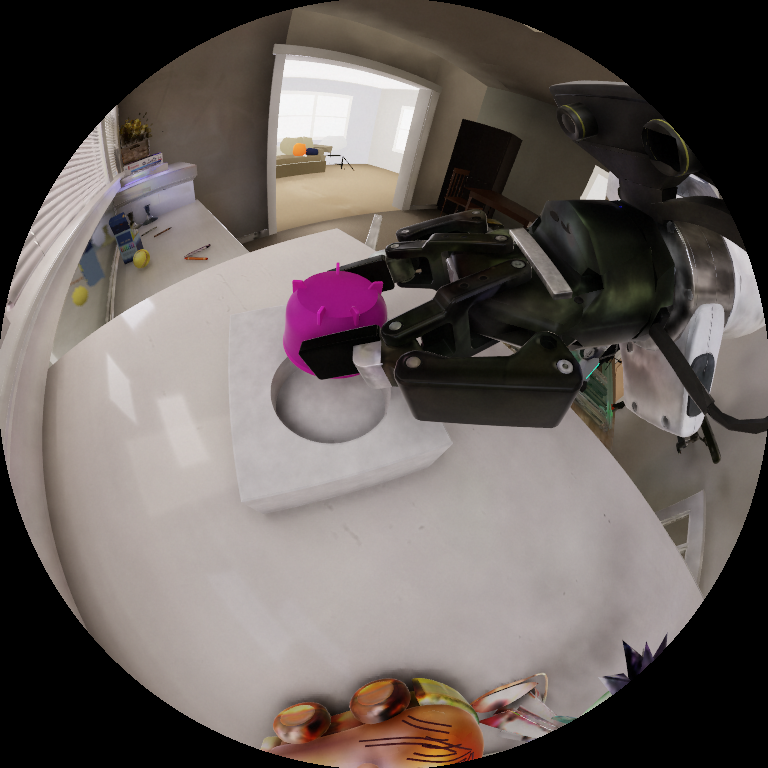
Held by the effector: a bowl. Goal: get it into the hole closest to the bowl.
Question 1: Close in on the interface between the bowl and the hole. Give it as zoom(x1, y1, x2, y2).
zoom(260, 240, 510, 490)
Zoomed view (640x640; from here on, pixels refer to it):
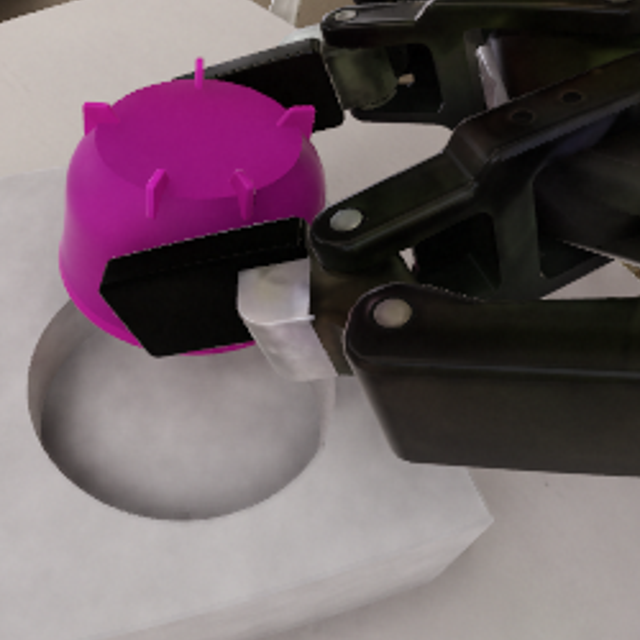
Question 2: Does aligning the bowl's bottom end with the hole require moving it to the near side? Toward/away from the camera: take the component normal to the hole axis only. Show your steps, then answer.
Leading end at [193, 248], hole at [181, 374]
Gap along the axis ≈ 7.3 mm
Pushed straight in, it lands at [191, 270]
Its miss has a component of 104.5 px to the far side
Scale that way ≈ 3.61 px/mm
Offset = 104.5 / 3.61 = 28.9 mm
Final answer: Yes
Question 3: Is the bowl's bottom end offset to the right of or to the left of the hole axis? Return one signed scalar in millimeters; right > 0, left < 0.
1.5
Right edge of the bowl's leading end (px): [325, 253]
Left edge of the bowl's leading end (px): [60, 245]
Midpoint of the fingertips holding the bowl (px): [142, 205]
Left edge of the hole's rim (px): [28, 370]
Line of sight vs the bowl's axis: 45 degrees
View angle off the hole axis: 34 degrees
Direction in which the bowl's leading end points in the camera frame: [-0.16, 0.57, 0.80]
